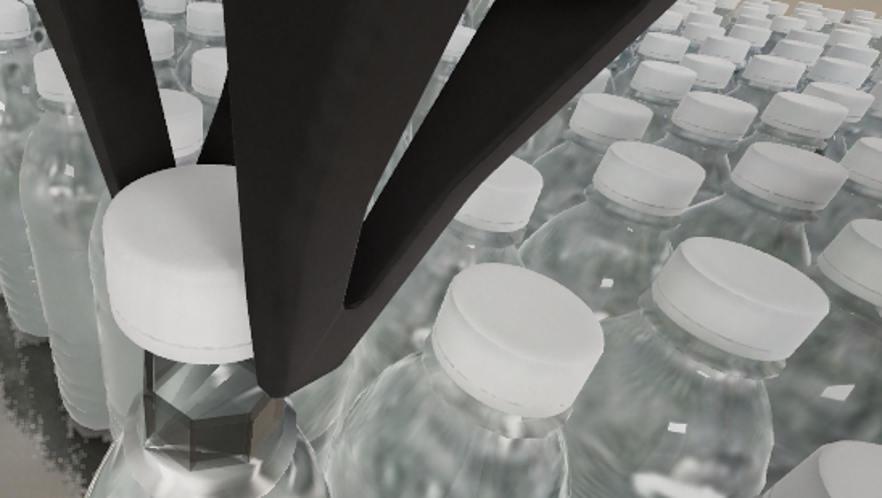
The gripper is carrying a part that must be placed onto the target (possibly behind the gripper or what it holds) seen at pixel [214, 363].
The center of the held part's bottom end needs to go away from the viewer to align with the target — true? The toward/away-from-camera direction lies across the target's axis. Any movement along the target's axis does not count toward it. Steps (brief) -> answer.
Leading end at [212, 290], target at [214, 363]
Gap along the axis ≈ 13.9 mm
Pushed straight on, it lands at [210, 355]
Its miss has a component of 8.4 px away from the viewer
Scale that way ≈ 4.97 px/mm
Offset = 8.4 / 4.97 = 1.7 mm
Final answer: No
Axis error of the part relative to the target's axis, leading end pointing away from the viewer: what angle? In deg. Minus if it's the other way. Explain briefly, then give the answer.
If it were straight, the part would be seen about 48° from end-on
It's seen about 49° from end-on
Its rear end leans 49 - 48 = 1° away from the viewer, so its leading end points toward the viewer
Final answer: -1
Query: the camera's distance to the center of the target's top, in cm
8.4 cm
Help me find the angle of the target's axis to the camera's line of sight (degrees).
40
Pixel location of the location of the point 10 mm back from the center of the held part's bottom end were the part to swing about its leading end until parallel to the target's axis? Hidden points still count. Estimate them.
[214, 235]
